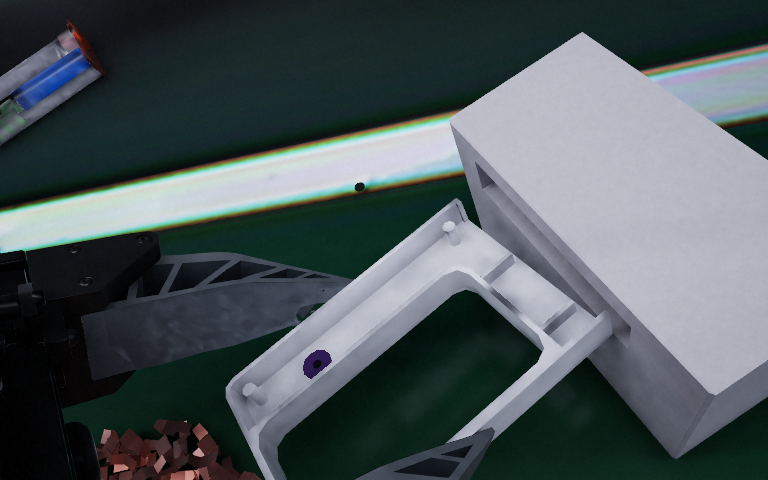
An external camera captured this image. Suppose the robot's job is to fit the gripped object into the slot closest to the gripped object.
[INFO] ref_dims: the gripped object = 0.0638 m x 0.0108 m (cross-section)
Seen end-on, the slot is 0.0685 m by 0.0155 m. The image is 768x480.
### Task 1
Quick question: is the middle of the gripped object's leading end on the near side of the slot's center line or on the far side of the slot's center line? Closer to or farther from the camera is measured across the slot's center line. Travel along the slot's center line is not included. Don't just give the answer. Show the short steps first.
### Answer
Leading end at [526, 258], slot at [545, 247]
Gap along the axis ≈ 5.0 mm
Pushed straight in, it lands at [540, 249]
Its miss has a component of 5.1 px to the far side
Scale that way ≈ 0.86 px/mm
Offset = 5.1 / 0.86 = 5.9 mm
So: Far side
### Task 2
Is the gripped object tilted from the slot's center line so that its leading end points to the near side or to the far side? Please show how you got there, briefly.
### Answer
If it were straight, the gripped object would be seen about 78° from end-on
It's seen about 73° from end-on
Its back end leans 78 - 73 = 5° to the near side, so its leading end points to the far side
So: Far side
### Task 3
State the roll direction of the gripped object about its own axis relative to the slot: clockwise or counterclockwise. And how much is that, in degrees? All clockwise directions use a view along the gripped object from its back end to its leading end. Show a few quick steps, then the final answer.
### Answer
Across its leading end, its midline runs from [460, 208] to [611, 323]
Matched to the slot, that would run from [457, 199] to [611, 331]
So it's rolled about 8° counterclockwise
So: Counterclockwise, 8 deg
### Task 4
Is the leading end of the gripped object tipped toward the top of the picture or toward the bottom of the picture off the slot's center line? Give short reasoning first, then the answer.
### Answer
Leading end at [526, 258]
50 mm back along its center line: [397, 367]
If it were straight, that would be at [386, 351]
The difference has a component of 19.2 px toward the bottom of the picture
At about 3.49 px/mm, that's 19.2 / 3.49 = 5.5 mm
Its back end leans asin(5.5 / 50) = 6° that way, so its leading end points toward the top of the picture
So: Up
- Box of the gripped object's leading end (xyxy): [456, 197, 612, 333]
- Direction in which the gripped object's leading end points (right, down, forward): [0.77, -0.62, 0.13]
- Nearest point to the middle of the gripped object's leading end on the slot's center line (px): [530, 256]
